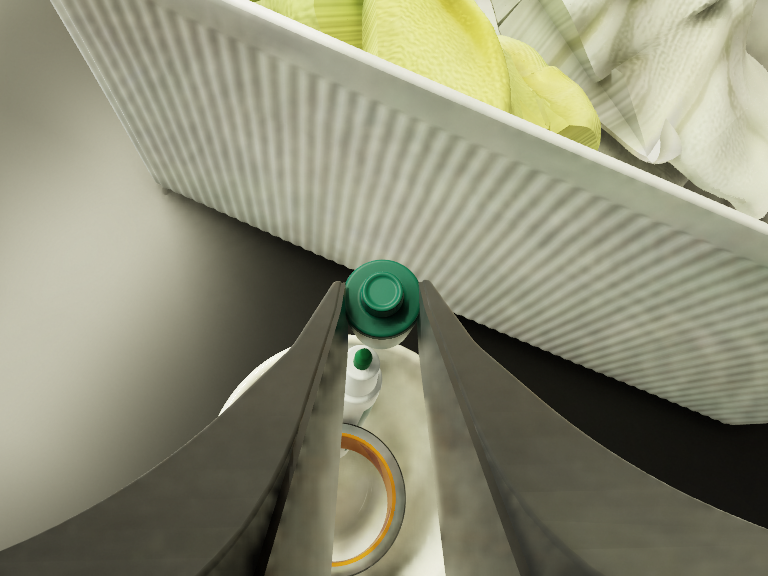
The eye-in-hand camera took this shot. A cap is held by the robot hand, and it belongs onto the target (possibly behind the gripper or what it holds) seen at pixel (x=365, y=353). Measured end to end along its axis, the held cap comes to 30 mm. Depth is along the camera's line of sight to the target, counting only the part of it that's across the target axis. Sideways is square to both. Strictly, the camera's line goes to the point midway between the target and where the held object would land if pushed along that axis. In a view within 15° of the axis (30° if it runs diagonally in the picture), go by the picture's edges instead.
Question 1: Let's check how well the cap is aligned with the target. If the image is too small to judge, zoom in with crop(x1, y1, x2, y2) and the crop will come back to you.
crop(310, 260, 450, 400)
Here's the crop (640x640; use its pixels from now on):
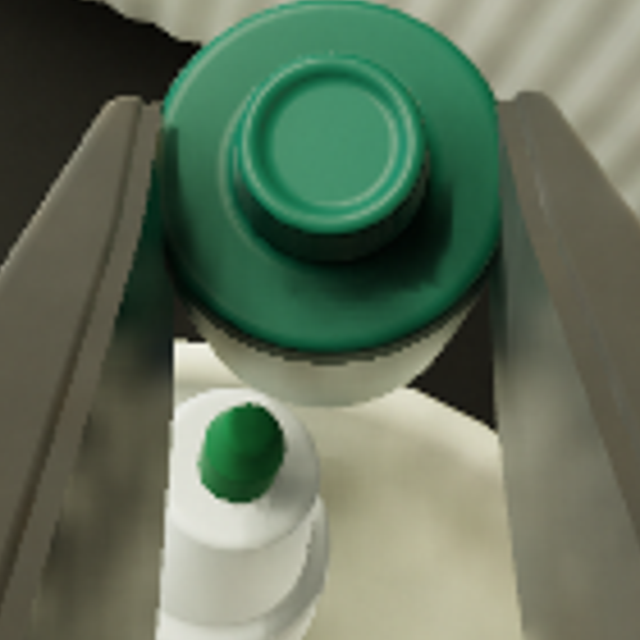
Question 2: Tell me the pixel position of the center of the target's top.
(252, 429)
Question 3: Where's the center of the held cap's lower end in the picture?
(326, 271)
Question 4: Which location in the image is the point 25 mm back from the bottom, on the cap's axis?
(324, 159)
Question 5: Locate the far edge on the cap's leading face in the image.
(392, 151)
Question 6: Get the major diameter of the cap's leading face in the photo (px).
281 px
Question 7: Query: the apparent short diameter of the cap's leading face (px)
274 px
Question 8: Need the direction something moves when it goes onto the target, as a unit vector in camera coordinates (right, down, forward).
[-0.18, 0.36, 0.92]
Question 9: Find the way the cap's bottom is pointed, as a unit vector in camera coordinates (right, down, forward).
[0.00, 0.28, 0.96]
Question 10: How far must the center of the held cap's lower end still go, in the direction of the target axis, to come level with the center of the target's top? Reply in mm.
7.1 mm
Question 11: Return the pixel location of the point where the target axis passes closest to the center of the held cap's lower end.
(269, 399)
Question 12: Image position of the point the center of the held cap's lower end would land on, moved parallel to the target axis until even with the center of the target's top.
(307, 306)
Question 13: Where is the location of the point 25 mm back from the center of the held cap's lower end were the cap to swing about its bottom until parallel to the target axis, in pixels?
(410, 123)
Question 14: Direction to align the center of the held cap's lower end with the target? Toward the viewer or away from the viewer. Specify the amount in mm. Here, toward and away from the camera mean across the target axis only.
toward, 8.8 mm
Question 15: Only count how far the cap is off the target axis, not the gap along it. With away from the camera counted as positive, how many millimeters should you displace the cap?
-8.8 mm
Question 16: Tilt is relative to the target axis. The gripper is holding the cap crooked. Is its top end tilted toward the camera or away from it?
toward
